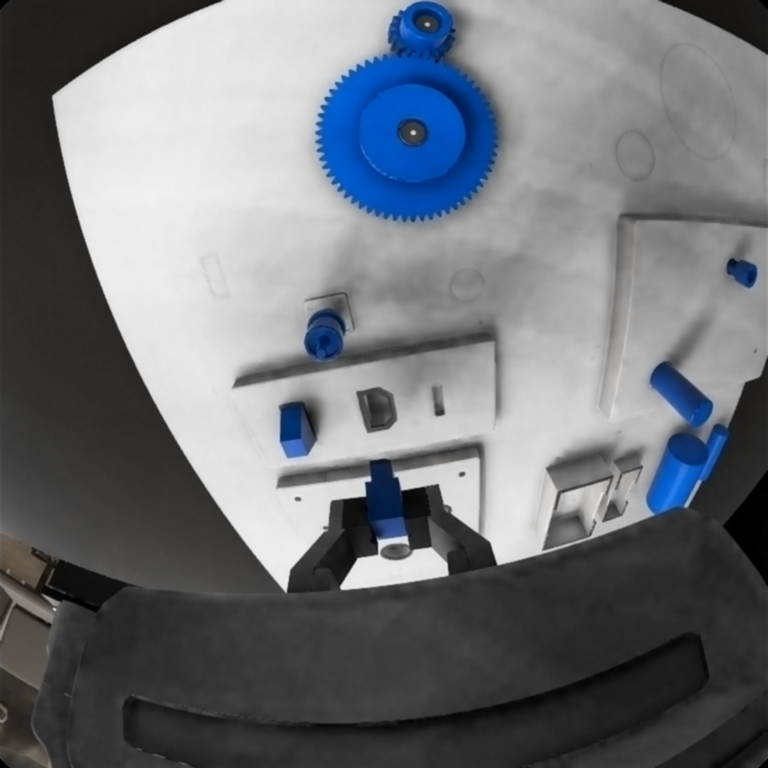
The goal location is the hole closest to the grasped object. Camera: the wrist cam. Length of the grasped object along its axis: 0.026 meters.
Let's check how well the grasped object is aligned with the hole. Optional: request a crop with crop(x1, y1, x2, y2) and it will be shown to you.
crop(280, 340, 490, 550)
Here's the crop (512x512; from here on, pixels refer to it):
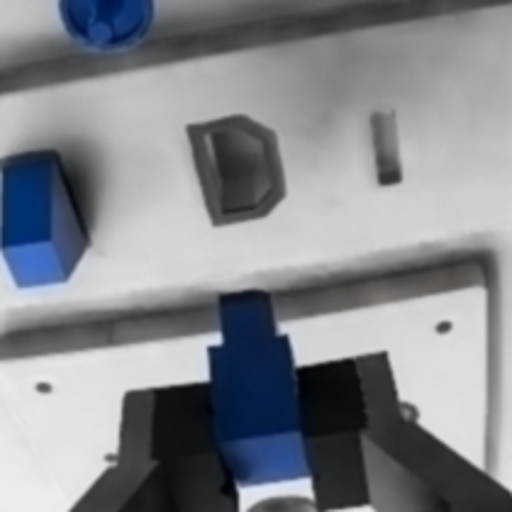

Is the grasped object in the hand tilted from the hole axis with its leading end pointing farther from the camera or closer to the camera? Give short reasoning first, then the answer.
If it were straight, the grasped object would be seen about 45° from end-on
It's seen about 60° from end-on
Its tail end leans 60 - 45 = 15° farther from the camera, so its leading end points closer to the camera
So: Closer

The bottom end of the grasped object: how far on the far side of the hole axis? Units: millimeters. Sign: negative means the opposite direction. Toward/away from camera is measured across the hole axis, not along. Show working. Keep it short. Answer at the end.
Leading end at (251, 315), hole at (239, 171)
Gap along the axis ≈ 27.4 mm
Pushed straight in, it lands at (243, 212)
Its miss has a component of 40.3 px farther from the camera
Scale that way ≈ 4.27 px/mm
Offset = 40.3 / 4.27 = 9.4 mm
So: 9.4
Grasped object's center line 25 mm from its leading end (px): (267, 455)
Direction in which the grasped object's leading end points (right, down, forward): [-0.10, -0.73, 0.68]
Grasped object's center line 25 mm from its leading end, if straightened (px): (260, 435)
